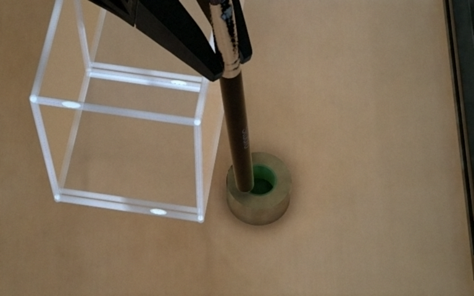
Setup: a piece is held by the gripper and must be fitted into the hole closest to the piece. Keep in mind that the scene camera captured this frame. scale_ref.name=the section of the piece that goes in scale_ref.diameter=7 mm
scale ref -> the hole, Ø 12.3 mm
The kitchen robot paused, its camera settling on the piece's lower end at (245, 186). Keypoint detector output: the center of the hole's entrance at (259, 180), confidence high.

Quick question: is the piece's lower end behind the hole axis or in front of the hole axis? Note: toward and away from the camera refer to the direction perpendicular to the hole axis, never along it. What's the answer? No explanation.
In front
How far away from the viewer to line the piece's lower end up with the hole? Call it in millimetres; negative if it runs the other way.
+3.8
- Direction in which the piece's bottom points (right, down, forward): [0.07, 0.49, 0.87]
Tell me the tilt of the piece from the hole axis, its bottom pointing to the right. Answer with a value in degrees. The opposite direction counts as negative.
+5
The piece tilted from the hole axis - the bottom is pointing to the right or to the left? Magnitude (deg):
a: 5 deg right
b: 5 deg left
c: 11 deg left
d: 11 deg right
a
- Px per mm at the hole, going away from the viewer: 2.3
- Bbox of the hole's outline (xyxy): [243, 165, 275, 194]
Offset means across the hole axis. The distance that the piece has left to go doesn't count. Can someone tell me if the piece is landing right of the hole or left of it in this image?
It's landing left of it.
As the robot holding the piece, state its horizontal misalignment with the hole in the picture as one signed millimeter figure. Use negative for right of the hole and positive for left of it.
+5.1 mm
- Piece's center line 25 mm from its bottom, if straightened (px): (246, 156)
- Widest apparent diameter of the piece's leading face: 17 px
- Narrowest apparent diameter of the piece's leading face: 15 px
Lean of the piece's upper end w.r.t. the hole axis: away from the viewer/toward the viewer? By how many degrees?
Away, 1 deg
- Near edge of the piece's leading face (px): (245, 194)
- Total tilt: 5 deg
